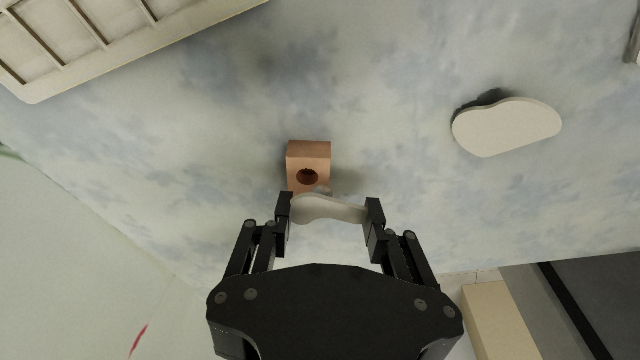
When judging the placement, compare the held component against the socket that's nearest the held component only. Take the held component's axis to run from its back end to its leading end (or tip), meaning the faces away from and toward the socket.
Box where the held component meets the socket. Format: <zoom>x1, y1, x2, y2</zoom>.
<zoom>280, 140, 380, 240</zoom>
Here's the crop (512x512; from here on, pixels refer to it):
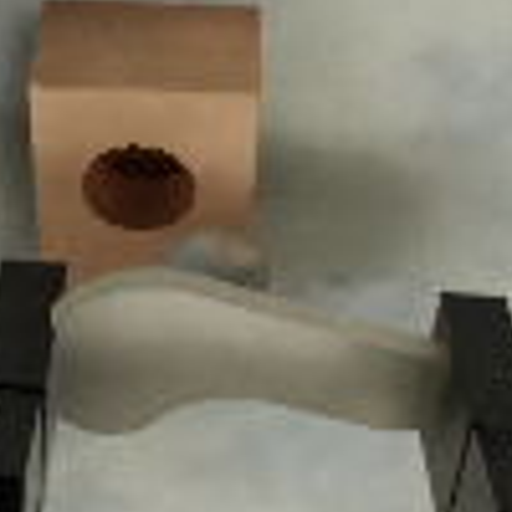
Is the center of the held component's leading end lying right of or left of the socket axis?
Right
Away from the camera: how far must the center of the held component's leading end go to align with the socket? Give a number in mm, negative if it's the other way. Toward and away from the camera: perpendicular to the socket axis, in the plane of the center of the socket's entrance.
+2.2
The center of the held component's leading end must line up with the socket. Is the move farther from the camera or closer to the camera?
Farther
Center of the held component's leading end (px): (217, 253)
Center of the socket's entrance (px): (138, 189)
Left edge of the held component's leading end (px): (170, 251)
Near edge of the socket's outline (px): (140, 145)
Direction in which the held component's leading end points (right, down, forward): [0.01, -0.69, 0.72]
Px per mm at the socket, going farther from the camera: 6.1
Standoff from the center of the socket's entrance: 12.3 mm
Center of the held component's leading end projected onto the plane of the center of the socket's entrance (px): (219, 180)
